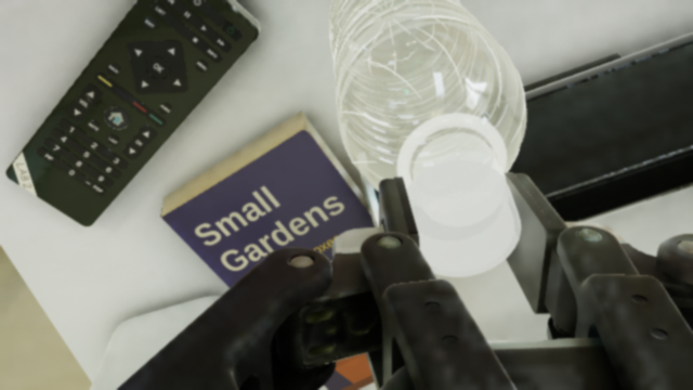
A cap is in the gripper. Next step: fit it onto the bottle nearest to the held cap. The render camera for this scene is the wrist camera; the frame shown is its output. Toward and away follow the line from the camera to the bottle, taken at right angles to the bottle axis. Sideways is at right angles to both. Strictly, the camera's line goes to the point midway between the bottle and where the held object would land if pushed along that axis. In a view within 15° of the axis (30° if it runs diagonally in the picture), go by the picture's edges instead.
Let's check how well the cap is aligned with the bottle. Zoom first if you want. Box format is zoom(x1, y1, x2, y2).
zoom(350, 100, 560, 310)
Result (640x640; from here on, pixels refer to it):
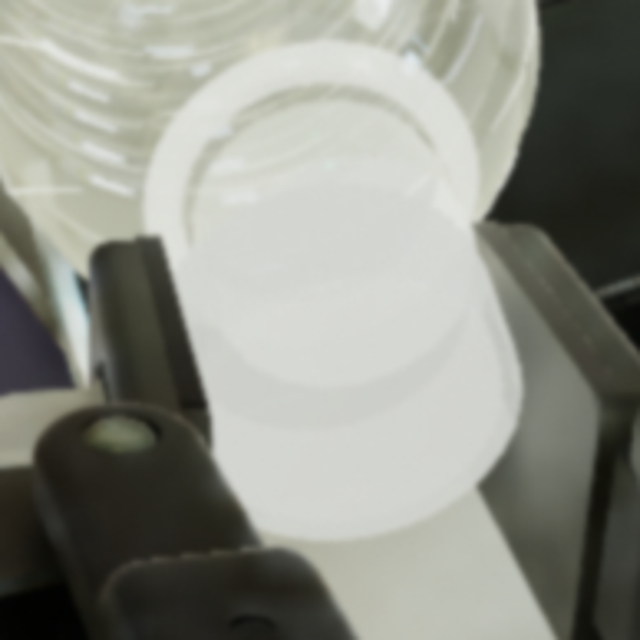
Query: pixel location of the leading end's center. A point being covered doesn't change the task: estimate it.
(322, 319)
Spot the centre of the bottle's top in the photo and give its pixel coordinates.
(343, 275)
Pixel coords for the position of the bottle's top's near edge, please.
(299, 165)
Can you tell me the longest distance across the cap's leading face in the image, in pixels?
338
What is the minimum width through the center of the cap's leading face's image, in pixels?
257
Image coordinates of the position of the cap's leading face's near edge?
(268, 194)
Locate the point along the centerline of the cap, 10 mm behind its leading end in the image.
(341, 393)
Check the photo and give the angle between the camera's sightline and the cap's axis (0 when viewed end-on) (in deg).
39.5
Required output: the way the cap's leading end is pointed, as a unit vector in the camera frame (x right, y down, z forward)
[-0.02, -0.60, 0.80]
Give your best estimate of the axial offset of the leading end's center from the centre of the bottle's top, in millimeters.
3.9
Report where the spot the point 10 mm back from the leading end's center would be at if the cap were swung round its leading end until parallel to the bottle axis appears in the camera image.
(346, 382)
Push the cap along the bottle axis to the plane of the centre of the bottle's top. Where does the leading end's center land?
(313, 297)
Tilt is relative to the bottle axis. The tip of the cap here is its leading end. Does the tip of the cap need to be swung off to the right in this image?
No.
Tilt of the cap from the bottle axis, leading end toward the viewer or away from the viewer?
toward
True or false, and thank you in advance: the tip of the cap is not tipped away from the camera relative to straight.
True
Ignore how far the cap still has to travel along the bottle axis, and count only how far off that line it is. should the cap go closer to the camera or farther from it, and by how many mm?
closer to the camera, 1.0 mm
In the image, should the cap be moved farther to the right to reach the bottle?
Yes
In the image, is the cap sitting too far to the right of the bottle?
No
